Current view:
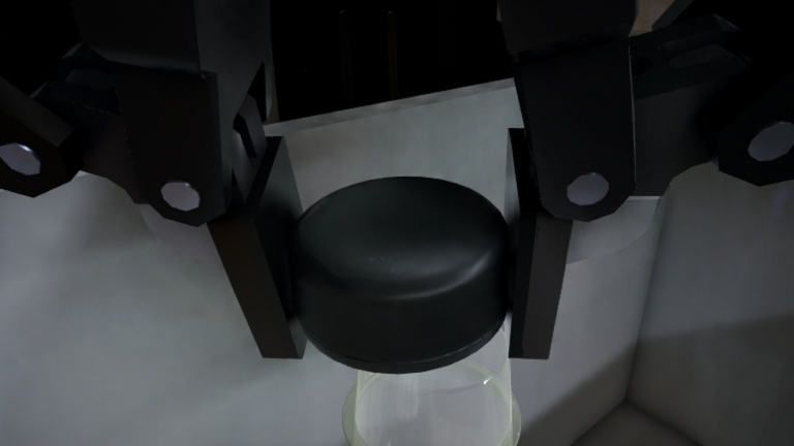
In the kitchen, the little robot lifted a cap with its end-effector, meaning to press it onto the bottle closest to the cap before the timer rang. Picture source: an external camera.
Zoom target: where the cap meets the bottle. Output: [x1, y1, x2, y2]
[250, 36, 660, 446]
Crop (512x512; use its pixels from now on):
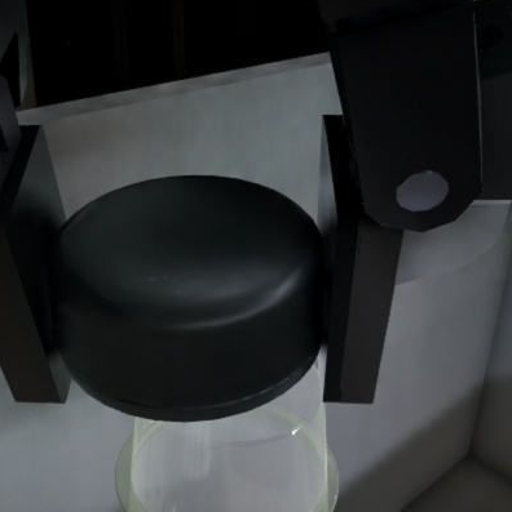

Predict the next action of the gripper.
Swing the cap's tail end 3 degrees right and 7 degrees to the far side, pivoting on its bottom. Move the cap 6.4 mm right and 5.1 mm to the far side. Then slide it straight on.
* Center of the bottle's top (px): (230, 379)
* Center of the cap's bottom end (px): (189, 323)
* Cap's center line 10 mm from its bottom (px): (185, 269)
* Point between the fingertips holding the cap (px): (193, 354)
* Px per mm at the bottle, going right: 6.0
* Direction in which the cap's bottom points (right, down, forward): [0.07, 0.84, 0.54]
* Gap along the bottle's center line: 14.1 mm
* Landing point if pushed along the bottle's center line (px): (190, 398)
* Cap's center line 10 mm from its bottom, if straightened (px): (189, 265)
